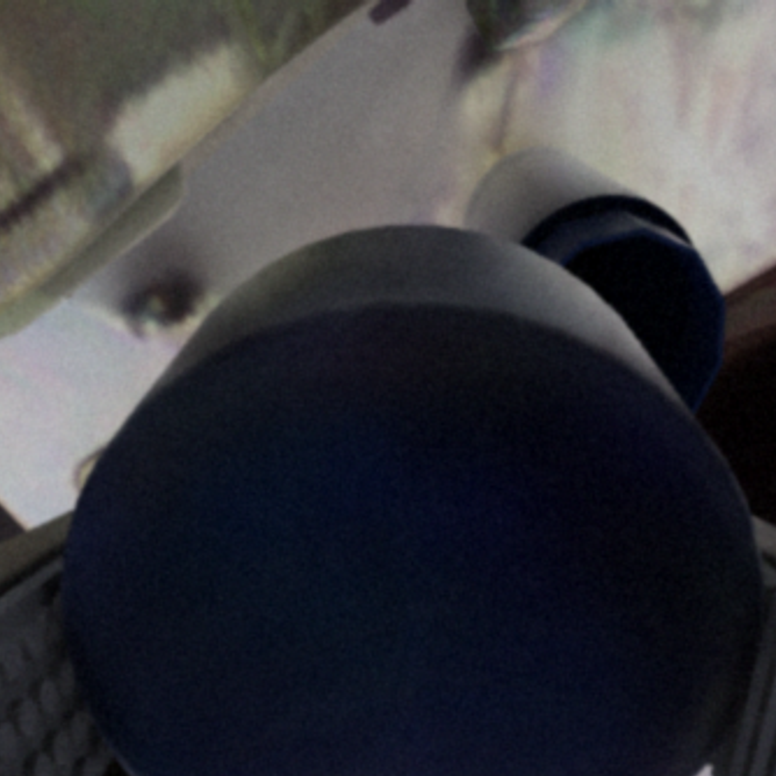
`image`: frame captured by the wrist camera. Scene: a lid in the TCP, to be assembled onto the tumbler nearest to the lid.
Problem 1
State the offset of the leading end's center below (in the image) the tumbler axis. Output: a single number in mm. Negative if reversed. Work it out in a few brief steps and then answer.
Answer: Leading end at [415, 531], tumbler at [616, 356]
Gap along the axis ≈ 135.9 mm
Pushed straight on, it lands at [411, 290]
Its miss has a component of 67.4 px toward the top of the picture
Scale that way ≈ 4.15 px/mm
Offset = 67.4 / 4.15 = 16.2 mm
So: -16.2
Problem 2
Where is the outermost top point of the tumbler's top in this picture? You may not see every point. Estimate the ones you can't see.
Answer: [636, 227]
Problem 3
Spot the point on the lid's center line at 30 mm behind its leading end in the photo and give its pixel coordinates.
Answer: [414, 672]
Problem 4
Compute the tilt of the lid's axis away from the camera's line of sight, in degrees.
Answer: 27°
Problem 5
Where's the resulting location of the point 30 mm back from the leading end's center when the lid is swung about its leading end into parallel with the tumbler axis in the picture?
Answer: [417, 671]
